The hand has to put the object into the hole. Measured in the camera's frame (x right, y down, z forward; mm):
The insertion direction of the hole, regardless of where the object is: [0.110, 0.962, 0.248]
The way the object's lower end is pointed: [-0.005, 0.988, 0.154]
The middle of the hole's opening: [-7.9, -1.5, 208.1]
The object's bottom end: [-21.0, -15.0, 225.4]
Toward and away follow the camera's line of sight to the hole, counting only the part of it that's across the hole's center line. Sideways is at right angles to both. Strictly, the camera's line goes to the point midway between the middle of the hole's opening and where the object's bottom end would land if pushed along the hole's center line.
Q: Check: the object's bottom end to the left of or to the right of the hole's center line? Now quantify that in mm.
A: Left, 10.2 mm
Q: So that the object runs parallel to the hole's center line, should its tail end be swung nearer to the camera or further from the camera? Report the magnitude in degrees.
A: Nearer, 5°
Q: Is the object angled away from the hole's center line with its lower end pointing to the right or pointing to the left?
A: Left
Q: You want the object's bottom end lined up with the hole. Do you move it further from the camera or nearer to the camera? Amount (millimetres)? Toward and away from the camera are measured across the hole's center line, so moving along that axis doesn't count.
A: Nearer, 21.2 mm
